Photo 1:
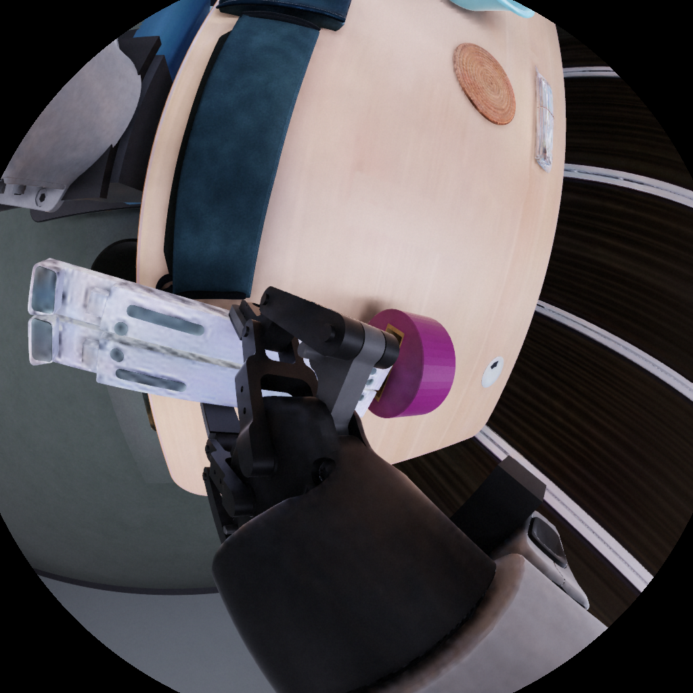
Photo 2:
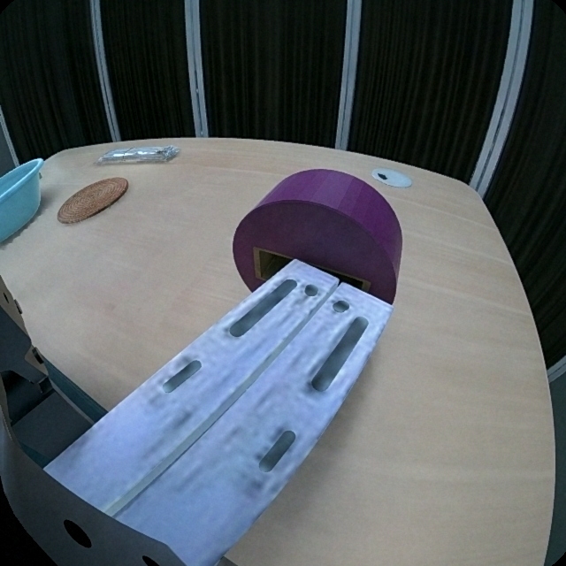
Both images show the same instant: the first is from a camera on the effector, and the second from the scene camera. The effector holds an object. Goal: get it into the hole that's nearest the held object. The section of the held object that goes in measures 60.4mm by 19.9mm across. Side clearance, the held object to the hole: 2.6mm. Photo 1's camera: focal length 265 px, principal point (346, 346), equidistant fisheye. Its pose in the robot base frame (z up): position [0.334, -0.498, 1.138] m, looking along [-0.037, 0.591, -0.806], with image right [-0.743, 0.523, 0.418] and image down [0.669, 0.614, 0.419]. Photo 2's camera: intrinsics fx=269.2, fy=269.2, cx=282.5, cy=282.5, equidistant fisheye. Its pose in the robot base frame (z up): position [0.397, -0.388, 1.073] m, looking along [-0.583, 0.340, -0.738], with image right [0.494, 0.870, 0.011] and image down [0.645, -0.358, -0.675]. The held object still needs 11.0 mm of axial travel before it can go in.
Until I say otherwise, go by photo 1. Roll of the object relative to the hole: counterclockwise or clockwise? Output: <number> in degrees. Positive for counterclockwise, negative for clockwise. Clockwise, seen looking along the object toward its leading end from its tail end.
-1

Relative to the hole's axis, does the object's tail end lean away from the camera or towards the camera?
Towards

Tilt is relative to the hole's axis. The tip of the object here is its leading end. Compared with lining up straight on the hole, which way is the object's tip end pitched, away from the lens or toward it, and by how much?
Away from the lens, 13°

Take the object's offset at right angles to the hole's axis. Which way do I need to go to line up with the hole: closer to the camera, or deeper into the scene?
Closer to the camera.

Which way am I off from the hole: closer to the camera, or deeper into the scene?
Deeper into the scene.

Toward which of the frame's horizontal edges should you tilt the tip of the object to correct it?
Toward the top edge

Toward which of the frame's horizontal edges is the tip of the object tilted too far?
Toward the bottom edge

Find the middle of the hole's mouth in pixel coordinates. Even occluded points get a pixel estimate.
(383, 363)

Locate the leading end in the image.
(371, 386)

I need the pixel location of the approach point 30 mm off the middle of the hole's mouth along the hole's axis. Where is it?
(357, 361)

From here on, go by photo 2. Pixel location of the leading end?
(339, 293)

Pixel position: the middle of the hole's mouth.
(307, 279)

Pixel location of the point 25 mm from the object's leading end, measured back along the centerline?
(317, 321)

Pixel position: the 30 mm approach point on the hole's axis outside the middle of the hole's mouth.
(289, 316)

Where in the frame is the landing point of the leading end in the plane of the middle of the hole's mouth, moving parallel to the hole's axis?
(344, 280)

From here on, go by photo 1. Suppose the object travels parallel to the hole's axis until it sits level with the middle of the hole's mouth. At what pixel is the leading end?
(380, 387)

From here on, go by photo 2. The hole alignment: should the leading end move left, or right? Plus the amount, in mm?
20.2 mm left

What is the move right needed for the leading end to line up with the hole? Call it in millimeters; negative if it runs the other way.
-20.2
